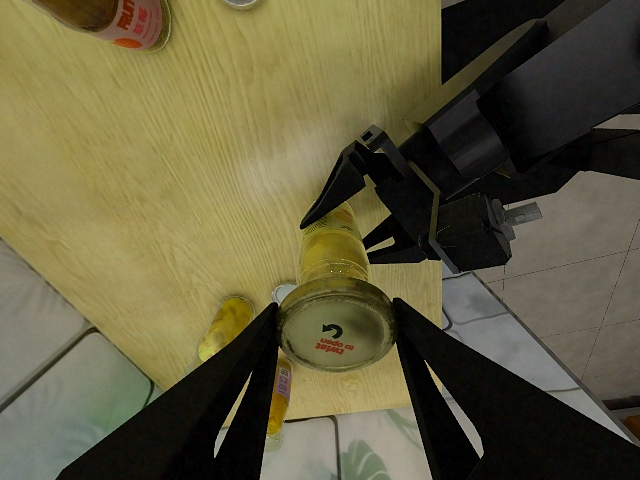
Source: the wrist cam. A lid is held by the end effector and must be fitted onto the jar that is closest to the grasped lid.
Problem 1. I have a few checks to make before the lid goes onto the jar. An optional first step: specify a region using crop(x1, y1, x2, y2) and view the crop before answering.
crop(300, 170, 510, 380)
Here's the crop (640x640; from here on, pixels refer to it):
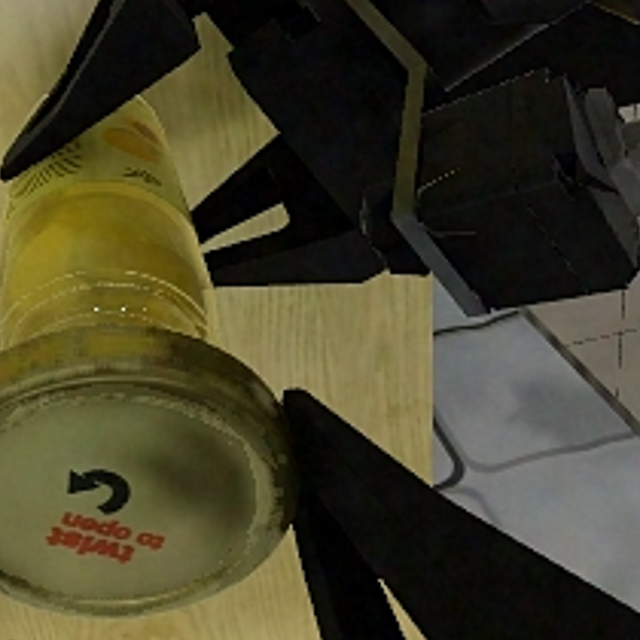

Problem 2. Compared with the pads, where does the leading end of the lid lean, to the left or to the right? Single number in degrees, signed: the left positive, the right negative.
0

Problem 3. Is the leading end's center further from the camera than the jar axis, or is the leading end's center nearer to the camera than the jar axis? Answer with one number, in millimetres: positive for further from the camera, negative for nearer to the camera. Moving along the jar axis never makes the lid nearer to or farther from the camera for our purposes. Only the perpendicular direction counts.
-18
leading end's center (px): [108, 465]
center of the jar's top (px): [106, 403]
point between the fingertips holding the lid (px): [106, 424]
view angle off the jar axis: 44°
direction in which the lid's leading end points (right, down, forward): [0.01, -0.48, 0.88]
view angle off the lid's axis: 49°
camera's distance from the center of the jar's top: 14.9 cm
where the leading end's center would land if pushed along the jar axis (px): [100, 336]
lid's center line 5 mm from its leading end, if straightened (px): [110, 492]
